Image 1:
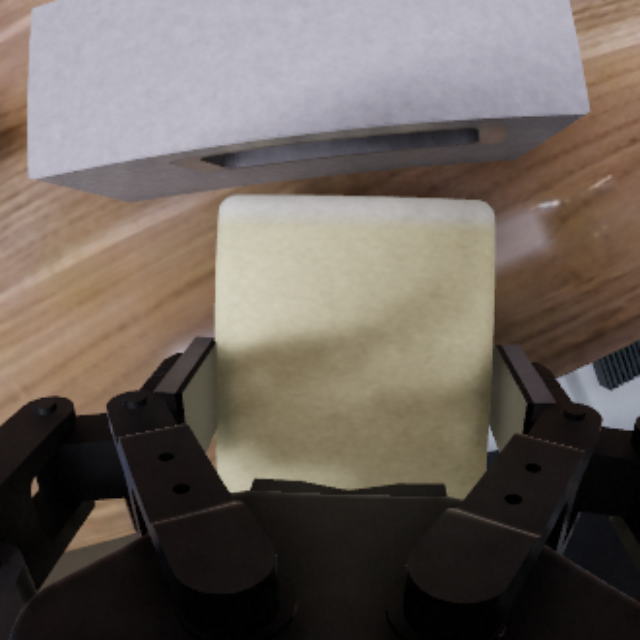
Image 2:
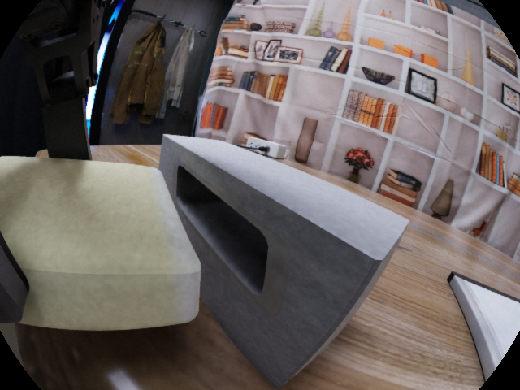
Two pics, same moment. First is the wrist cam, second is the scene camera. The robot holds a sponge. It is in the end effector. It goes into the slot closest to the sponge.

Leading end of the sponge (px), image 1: (362, 199)
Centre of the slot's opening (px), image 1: (345, 147)
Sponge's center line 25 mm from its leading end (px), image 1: (360, 292)
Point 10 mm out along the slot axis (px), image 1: (349, 183)
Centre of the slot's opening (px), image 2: (205, 213)
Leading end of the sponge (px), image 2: (172, 219)
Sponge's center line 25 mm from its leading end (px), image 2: (103, 215)
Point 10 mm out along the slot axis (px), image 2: (181, 215)
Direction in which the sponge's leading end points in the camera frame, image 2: [0.80, 0.08, 0.60]
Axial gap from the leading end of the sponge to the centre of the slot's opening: 14.7 mm
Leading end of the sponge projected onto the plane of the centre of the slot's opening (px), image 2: (208, 216)
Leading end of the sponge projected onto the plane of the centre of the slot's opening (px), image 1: (356, 145)
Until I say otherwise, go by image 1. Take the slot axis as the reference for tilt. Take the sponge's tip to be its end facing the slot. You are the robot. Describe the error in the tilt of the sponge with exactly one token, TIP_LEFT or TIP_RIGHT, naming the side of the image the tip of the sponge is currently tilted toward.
TIP_RIGHT
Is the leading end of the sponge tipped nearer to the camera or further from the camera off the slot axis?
Further
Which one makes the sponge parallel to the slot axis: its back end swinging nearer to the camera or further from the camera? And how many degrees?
Further, 4 degrees
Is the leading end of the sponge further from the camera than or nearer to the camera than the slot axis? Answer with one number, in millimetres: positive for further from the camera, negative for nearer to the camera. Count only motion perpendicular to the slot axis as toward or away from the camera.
-0.5
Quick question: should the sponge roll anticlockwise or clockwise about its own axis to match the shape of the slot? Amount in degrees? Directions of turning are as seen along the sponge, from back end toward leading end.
0 degrees
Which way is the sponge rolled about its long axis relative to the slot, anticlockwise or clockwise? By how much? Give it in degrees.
0 degrees
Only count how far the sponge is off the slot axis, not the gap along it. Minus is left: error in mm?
3.1 mm
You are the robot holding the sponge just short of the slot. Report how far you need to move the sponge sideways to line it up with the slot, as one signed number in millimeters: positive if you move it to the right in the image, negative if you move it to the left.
-3.1 mm
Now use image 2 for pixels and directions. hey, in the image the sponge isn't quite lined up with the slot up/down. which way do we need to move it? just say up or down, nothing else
up
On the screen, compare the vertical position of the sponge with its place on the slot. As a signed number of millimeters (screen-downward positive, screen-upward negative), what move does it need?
-1.1 mm
